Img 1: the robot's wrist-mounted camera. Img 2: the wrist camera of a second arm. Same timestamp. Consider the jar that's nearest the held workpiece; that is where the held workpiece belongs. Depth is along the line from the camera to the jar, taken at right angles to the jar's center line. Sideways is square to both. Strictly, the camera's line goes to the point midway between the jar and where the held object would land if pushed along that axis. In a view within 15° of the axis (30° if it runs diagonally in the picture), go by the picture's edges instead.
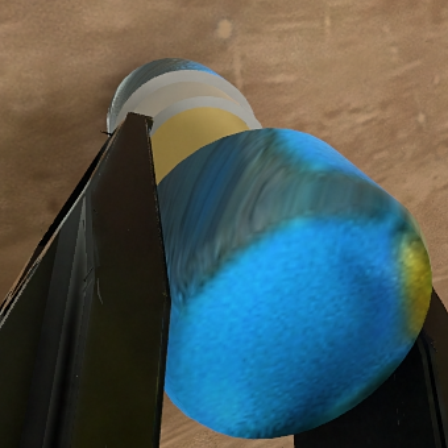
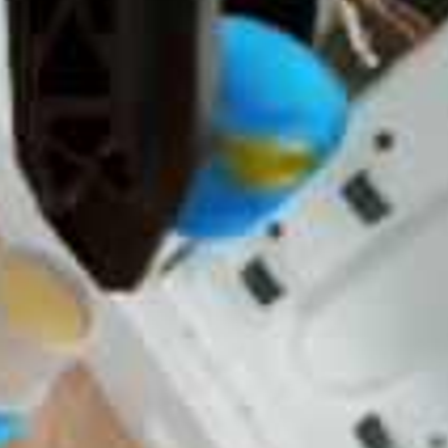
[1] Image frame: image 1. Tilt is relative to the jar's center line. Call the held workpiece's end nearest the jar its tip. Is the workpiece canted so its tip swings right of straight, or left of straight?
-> Left

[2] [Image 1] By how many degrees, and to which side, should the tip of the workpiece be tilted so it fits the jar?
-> 4° to the right

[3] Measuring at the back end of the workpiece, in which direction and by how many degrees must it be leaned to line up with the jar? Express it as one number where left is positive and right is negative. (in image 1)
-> +4°

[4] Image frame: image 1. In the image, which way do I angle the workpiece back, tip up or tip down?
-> Tip down
